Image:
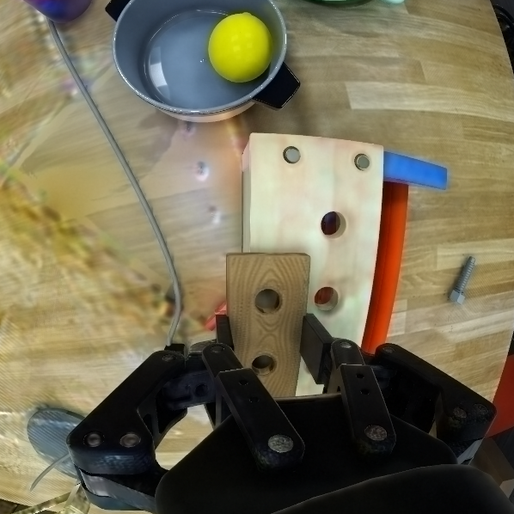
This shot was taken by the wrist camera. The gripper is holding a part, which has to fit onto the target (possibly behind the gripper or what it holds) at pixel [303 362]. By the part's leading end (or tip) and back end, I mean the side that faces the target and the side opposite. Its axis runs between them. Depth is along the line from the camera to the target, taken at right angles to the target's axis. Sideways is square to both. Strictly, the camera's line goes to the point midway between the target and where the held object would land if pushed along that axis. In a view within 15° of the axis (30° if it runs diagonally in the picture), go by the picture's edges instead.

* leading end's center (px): [263, 332]
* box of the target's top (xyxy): [233, 131, 385, 488]
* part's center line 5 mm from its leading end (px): [265, 335]
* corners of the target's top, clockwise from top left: [249, 131], [385, 144], [317, 486], [233, 488]
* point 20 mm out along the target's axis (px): [310, 382]
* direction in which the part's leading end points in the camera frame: [0.05, -0.34, 0.94]
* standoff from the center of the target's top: 4.6 mm
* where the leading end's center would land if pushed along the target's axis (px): [263, 328]
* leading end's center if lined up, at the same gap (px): [305, 366]
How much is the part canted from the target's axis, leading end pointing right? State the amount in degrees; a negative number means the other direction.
-4
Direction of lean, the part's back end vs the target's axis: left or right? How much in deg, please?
4° right
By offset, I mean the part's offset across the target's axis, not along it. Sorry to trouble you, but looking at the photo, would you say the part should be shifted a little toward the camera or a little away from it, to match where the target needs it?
away
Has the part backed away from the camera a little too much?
No
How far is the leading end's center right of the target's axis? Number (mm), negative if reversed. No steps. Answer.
-17.1
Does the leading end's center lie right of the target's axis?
no
